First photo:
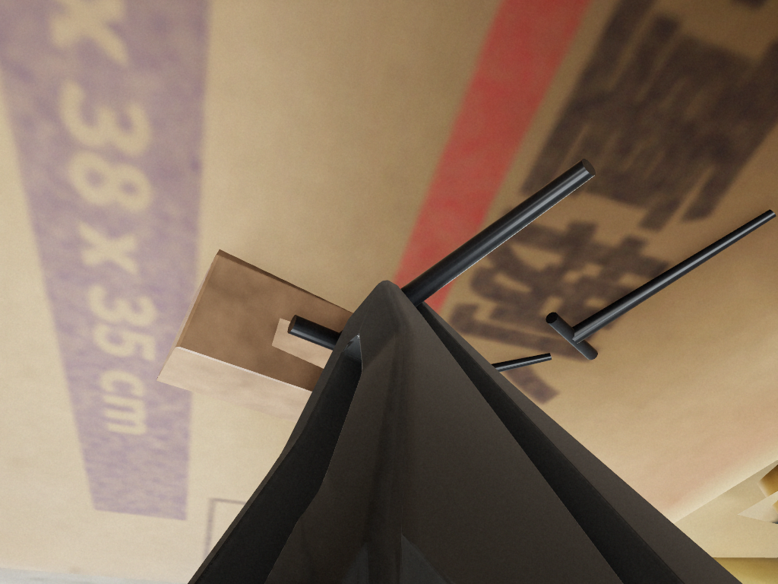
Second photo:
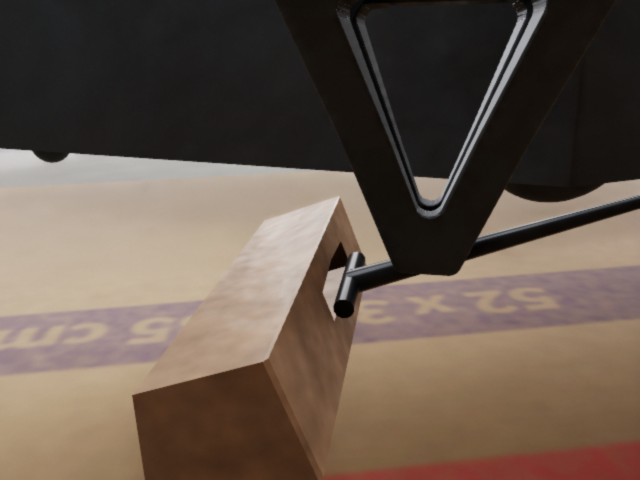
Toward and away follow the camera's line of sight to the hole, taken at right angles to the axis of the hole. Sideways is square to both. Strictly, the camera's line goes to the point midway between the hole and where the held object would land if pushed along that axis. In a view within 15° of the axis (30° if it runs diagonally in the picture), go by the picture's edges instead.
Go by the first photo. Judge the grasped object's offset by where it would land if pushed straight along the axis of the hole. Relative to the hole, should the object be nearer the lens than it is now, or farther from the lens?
Nearer
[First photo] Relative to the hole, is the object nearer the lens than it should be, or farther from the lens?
Farther
